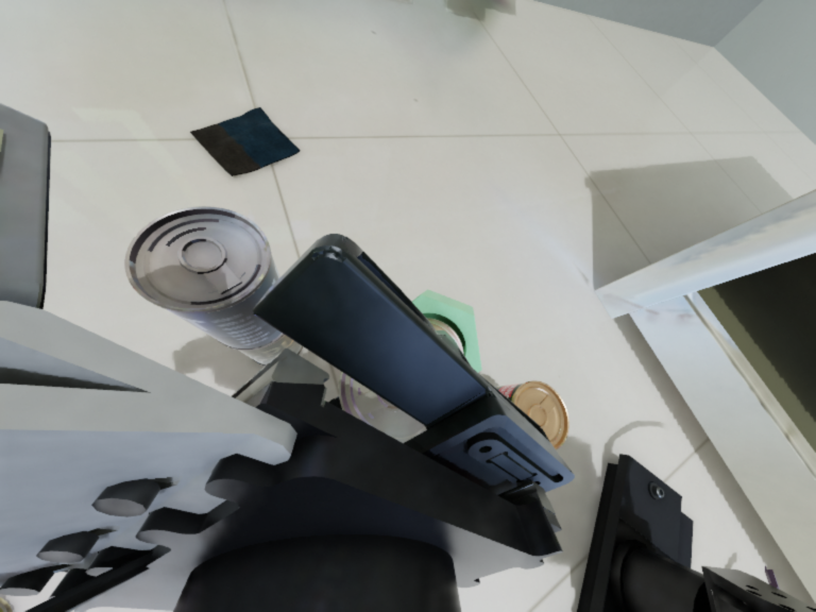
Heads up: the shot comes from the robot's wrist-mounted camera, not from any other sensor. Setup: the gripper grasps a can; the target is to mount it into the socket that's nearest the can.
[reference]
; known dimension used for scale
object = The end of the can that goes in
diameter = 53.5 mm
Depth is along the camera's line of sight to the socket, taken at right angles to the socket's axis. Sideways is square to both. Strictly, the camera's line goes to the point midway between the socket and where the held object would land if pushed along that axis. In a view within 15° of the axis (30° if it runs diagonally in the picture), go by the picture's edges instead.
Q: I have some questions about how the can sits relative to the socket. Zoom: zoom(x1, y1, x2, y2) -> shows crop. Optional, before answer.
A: zoom(390, 280, 520, 410)
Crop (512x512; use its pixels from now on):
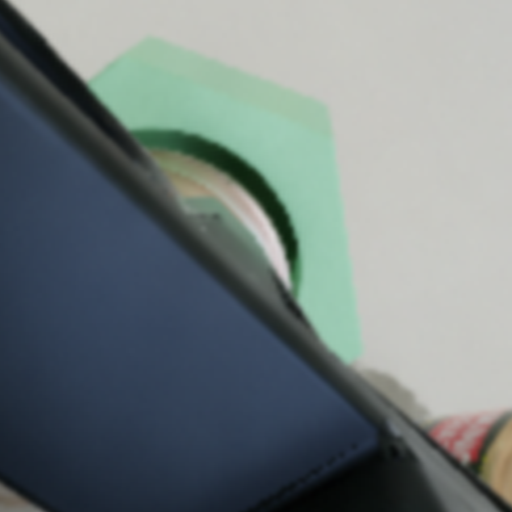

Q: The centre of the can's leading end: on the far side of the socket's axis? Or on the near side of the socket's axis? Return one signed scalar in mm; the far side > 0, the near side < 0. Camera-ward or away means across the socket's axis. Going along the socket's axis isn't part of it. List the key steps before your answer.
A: Leading end at (151, 284), socket at (157, 266)
Gap along the axis ≈ 12.6 mm
Pushed straight in, it lands at (159, 264)
Its miss has a component of 2.5 px to the near side
Scale that way ≈ 4.57 px/mm
Offset = 2.5 / 4.57 = 0.5 mm
Final answer: -0.5
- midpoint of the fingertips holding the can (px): (53, 291)
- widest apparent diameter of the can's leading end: 280 px
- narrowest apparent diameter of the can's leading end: 257 px
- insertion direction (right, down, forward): [0.22, -0.16, 0.96]
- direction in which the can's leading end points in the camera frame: [0.31, -0.08, 0.95]
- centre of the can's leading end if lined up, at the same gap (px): (148, 286)
